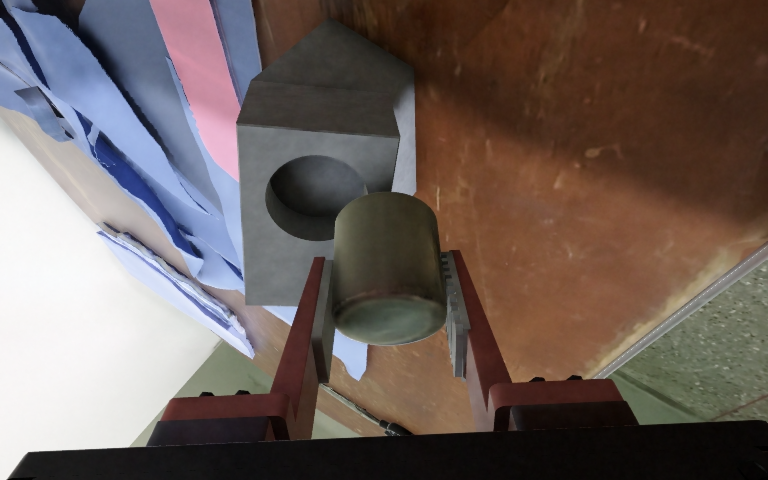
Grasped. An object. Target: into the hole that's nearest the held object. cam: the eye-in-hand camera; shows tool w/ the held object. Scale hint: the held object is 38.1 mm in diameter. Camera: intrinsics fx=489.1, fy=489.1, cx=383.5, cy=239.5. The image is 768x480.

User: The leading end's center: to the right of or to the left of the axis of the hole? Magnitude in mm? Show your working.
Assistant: Leading end at [386, 224], hole at [317, 200]
Gap along the axis ≈ 9.5 mm
Pushed straight in, it lands at [383, 210]
Its miss has a component of 65.6 px right
Scale that way ≈ 2.6 px/mm
Offset = 65.6 / 2.6 = 25.2 mm
Answer: 25.2 mm right

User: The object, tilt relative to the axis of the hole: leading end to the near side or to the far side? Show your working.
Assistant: Leading end at [386, 224]
30 mm back along its center line: [388, 293]
If it were straight, that would be at [394, 277]
The difference has a component of 16.8 px to the far side
At about 2.2 px/mm, that's 16.8 / 2.2 = 7.6 mm
Its rear end leans asin(7.6 / 30) = 15° that way, so its leading end points to the near side
Answer: near side

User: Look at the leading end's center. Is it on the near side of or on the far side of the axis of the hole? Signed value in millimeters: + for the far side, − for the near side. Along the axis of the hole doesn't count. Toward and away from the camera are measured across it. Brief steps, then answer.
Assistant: Leading end at [386, 224], hole at [317, 200]
Gap along the axis ≈ 9.5 mm
Pushed straight in, it lands at [383, 210]
Its miss has a component of 13.5 px to the far side
Scale that way ≈ 2.16 px/mm
Offset = 13.5 / 2.16 = 6.2 mm
Answer: 6.2
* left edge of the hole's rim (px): [265, 204]
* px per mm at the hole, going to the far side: 2.2
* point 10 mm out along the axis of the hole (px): [316, 215]
